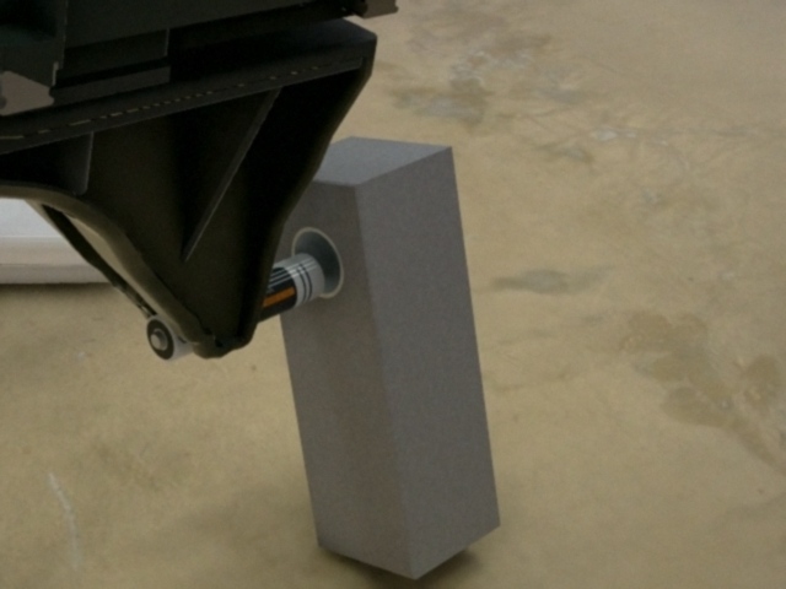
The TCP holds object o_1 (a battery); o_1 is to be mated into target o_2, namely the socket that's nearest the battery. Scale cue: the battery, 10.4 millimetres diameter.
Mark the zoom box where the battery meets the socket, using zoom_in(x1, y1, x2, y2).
zoom_in(210, 210, 360, 360)
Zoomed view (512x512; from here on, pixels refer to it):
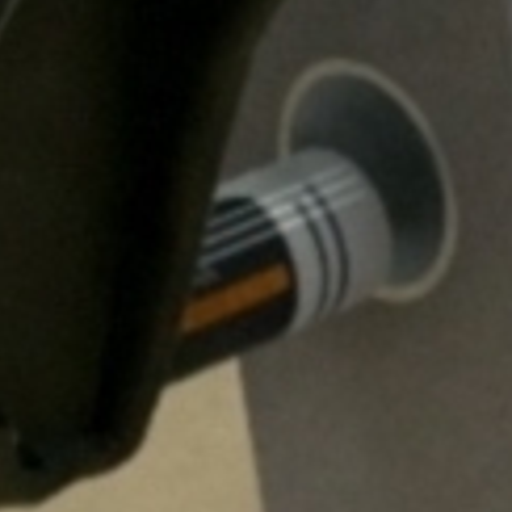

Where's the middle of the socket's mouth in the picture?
(366, 180)

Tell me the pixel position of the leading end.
(341, 221)

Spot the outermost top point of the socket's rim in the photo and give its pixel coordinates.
(321, 77)

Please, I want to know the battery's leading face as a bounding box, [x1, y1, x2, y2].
[286, 144, 397, 297]

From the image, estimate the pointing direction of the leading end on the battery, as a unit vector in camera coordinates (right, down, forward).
[0.69, -0.32, 0.64]

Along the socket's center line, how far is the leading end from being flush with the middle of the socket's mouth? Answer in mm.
1.4 mm

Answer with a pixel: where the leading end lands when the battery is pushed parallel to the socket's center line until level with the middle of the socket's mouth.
(357, 214)

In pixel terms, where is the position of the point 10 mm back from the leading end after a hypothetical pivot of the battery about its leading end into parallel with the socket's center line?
(228, 271)

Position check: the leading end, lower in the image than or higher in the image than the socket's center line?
lower

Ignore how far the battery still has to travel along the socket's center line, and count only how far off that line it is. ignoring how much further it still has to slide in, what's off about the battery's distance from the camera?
it's too far

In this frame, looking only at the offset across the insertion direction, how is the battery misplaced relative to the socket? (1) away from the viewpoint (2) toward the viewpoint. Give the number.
1
